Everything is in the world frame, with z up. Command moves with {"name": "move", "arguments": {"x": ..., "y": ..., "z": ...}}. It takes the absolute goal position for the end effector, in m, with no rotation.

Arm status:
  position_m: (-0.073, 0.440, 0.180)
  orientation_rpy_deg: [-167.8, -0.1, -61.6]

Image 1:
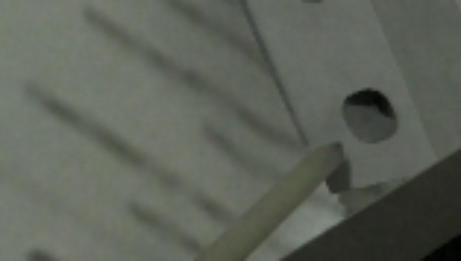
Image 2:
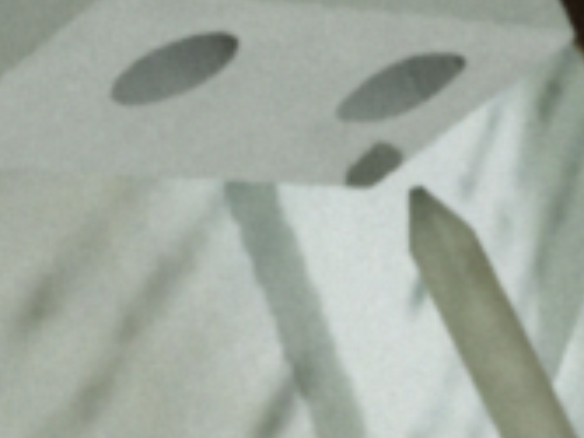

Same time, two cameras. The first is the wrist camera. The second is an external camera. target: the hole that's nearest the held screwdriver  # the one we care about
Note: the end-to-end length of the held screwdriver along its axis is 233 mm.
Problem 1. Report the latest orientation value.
[-167.8, -0.1, -61.6]
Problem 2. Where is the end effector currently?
(-0.073, 0.440, 0.180)
